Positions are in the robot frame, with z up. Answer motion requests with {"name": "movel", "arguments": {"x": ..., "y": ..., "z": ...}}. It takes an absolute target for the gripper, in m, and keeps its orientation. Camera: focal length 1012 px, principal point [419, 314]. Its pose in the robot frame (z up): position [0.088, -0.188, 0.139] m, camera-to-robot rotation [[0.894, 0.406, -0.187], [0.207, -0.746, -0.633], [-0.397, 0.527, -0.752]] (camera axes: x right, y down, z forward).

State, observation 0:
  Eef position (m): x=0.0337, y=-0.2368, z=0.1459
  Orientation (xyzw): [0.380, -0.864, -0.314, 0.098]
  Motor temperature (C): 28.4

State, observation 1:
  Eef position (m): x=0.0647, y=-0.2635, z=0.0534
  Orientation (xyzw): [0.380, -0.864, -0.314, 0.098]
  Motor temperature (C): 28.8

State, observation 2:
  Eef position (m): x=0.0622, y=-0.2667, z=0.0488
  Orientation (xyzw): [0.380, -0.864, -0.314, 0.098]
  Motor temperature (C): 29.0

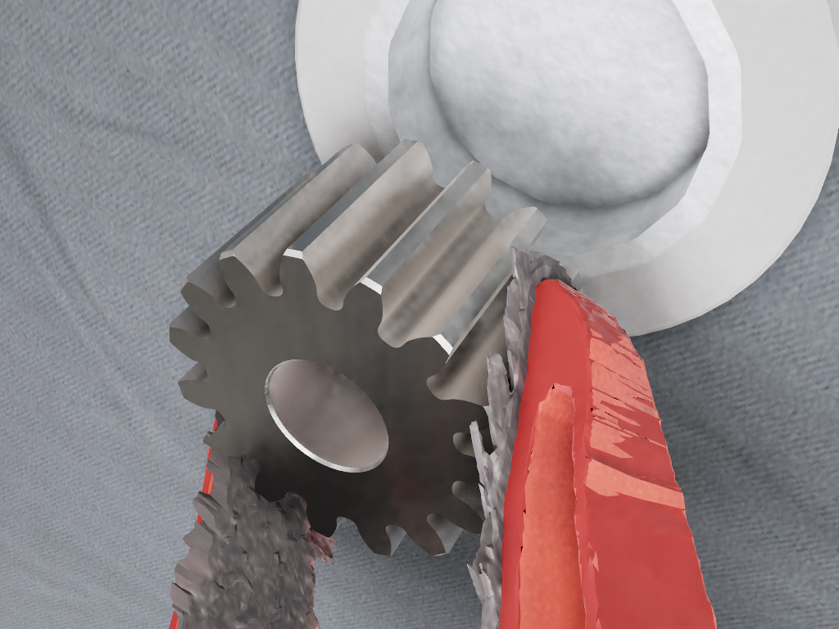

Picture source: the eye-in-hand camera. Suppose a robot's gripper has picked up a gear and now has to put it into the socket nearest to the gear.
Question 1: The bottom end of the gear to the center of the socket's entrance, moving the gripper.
{"name": "movel", "arguments": {"x": 0.0643, "y": -0.2488, "z": 0.0268}}
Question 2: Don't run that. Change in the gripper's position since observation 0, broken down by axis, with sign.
x=0.0285, y=-0.0299, z=-0.0971
